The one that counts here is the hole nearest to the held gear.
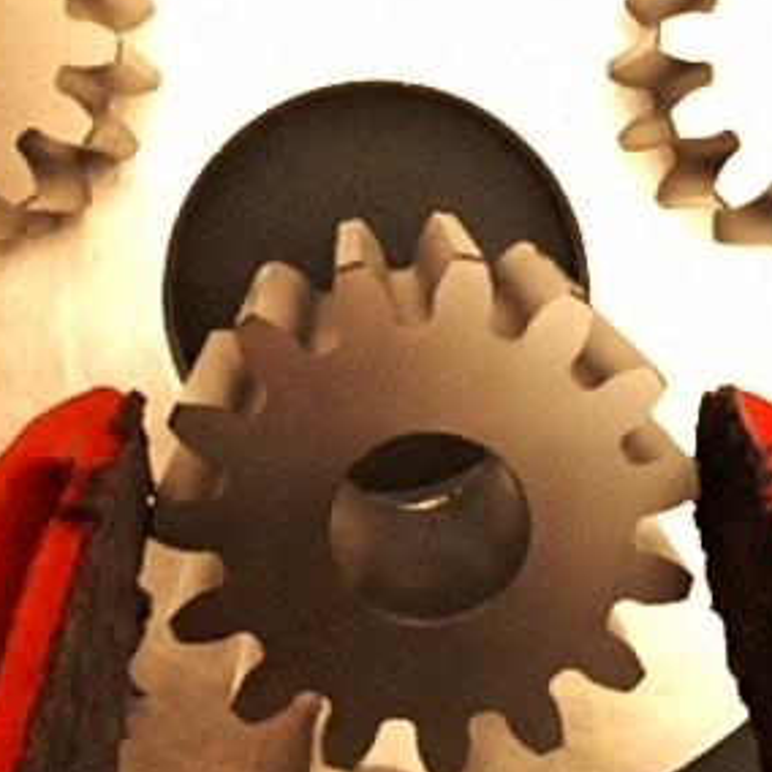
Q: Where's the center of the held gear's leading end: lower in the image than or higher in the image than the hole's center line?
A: Lower
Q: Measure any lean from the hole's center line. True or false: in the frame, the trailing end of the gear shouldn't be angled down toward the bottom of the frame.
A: True
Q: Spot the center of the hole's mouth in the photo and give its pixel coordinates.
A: [377, 295]
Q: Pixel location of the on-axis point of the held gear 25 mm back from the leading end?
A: [427, 527]
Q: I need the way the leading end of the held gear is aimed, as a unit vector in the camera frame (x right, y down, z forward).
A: [-0.04, -0.19, 0.98]
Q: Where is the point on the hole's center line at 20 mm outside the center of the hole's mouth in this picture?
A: [380, 305]
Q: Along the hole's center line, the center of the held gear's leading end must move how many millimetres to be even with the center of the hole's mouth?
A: Hard to tell from nearly end-on: roughly 20 to 36 mm. A side view would help.
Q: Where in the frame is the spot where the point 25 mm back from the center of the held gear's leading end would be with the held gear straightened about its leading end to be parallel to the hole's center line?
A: [425, 485]
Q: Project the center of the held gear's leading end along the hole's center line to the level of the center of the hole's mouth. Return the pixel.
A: [401, 393]
